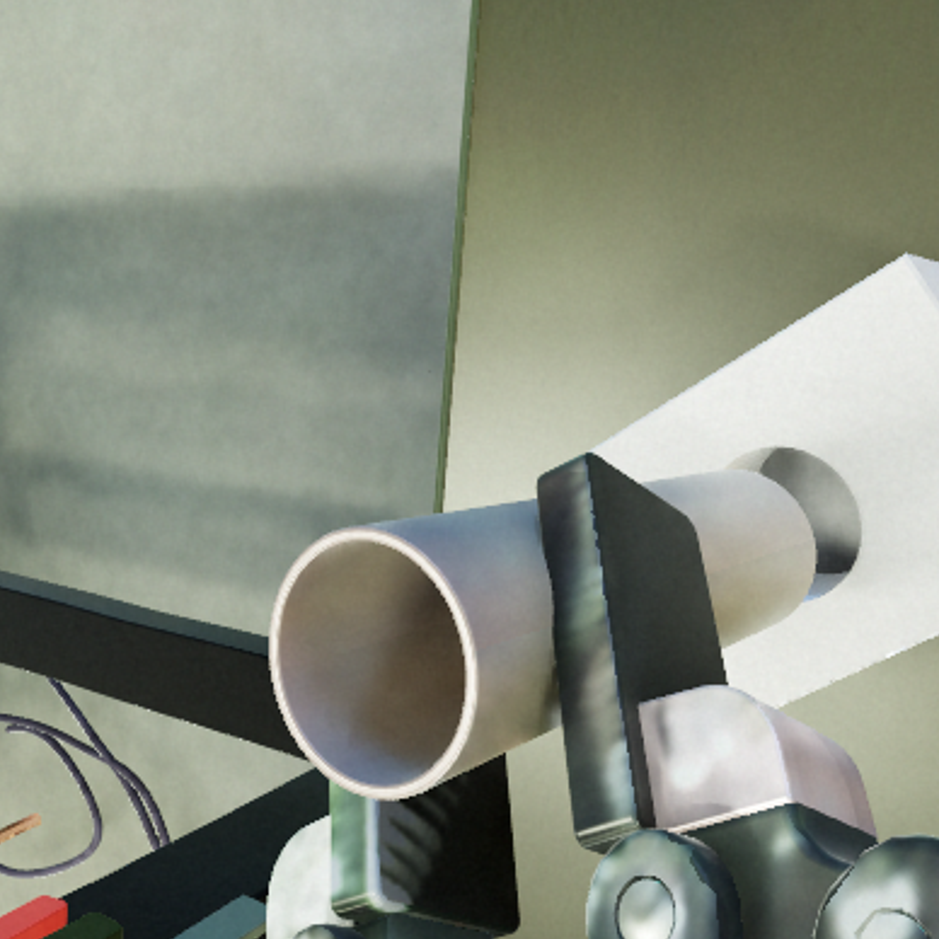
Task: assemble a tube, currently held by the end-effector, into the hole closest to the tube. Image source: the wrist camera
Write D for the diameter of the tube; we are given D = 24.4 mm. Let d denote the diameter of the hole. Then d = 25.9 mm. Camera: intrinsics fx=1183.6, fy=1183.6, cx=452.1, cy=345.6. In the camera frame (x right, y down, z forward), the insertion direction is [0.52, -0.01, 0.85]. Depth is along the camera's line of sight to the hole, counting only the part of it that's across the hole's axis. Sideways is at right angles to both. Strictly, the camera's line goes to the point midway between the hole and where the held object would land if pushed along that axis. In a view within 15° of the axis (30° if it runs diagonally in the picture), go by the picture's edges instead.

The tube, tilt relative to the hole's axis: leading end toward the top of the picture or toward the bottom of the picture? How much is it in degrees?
down, 4°
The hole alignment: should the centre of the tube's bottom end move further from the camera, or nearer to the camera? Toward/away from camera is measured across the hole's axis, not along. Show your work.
Leading end at (737, 549), hole at (780, 524)
Gap along the axis ≈ 18.5 mm
Pushed straight in, it lands at (772, 531)
Its miss has a component of 10.8 px further from the camera
Scale that way ≈ 5.83 px/mm
Offset = 10.8 / 5.83 = 1.9 mm
So: nearer
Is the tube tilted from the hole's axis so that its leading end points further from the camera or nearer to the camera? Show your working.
Leading end at (737, 549)
50 mm back along its center line: (576, 598)
If it were straight, that would be at (602, 618)
The difference has a component of 14.6 px further from the camera
At about 7.57 px/mm, that's 14.6 / 7.57 = 1.9 mm
Its tail end leans asin(1.9 / 50) = 2° that way, so its leading end points nearer to the camera
So: nearer
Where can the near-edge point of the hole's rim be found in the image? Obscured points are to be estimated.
(850, 489)
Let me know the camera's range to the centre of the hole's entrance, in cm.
20.5 cm
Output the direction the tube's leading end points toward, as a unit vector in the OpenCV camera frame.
[0.58, 0.03, 0.82]
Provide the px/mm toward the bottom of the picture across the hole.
6.3
